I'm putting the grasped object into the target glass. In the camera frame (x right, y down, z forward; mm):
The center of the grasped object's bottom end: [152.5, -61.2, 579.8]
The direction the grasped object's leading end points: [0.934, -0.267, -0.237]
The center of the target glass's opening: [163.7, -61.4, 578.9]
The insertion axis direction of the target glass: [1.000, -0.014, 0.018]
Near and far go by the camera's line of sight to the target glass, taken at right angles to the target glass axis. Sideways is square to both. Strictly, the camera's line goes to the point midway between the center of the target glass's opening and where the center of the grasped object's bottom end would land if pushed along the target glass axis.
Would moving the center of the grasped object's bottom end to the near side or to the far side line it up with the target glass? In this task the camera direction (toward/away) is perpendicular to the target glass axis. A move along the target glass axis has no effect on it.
Near side

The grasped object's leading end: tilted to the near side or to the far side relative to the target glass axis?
Near side

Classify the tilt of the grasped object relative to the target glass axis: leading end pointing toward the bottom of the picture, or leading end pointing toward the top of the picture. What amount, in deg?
Up, 16°
